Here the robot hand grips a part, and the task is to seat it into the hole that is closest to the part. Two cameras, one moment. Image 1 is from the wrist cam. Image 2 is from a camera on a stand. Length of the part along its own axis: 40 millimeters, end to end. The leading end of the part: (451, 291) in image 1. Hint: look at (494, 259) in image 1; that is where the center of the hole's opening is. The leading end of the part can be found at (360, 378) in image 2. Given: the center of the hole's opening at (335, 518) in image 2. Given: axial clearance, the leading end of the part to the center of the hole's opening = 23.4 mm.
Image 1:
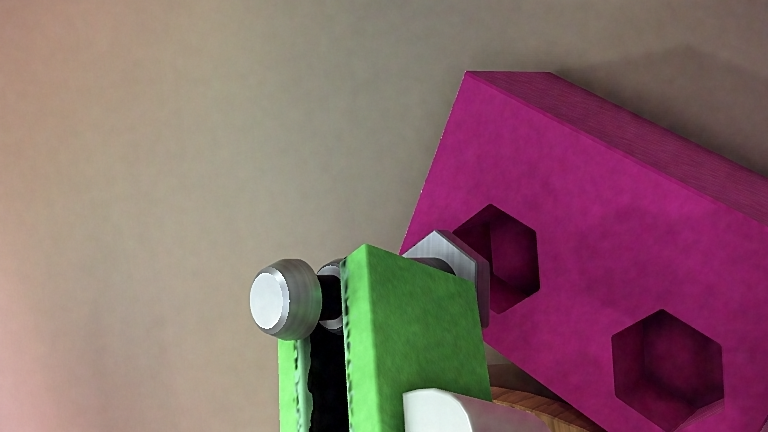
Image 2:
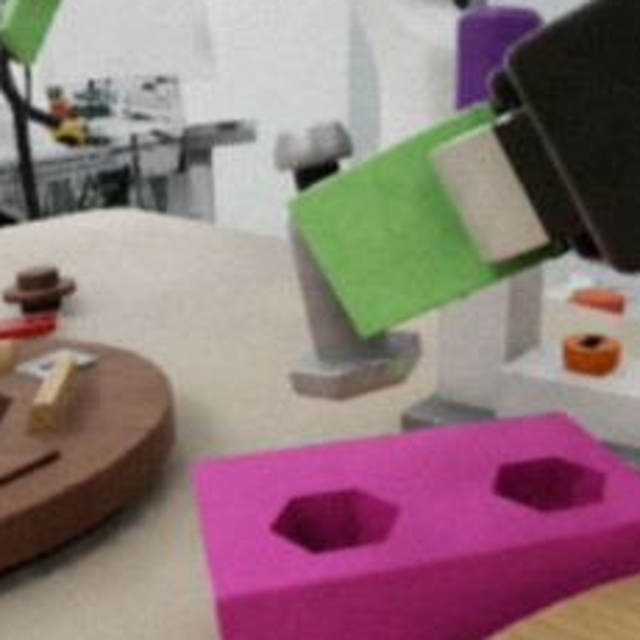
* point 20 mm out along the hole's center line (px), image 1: (437, 277)
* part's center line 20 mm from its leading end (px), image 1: (369, 295)
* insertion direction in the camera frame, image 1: [0.63, -0.13, 0.76]
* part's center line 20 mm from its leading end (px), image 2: (333, 255)
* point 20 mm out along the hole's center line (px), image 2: (328, 406)
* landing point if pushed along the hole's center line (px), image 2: (366, 509)
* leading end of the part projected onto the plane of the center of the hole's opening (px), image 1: (518, 268)
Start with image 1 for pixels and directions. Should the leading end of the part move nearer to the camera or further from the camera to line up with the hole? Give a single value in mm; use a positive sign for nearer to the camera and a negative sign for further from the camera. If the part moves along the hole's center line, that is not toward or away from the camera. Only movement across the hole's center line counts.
-4.8
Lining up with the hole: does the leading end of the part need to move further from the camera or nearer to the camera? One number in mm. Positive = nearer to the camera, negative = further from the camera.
-4.8
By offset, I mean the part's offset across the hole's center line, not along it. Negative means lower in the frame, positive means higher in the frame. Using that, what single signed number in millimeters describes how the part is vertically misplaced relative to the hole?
-3.1 mm
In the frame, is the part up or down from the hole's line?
It's down from the line in the frame.
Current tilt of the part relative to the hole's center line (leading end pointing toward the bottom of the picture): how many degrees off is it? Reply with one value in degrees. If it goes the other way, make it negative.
+10.4
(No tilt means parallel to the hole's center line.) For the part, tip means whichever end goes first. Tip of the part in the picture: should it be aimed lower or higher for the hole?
higher
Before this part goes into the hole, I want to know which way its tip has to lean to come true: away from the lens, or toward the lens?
Away from the lens
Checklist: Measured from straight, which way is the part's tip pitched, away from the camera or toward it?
The tip is pitched 3.3° toward the camera.
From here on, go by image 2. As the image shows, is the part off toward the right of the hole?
Yes
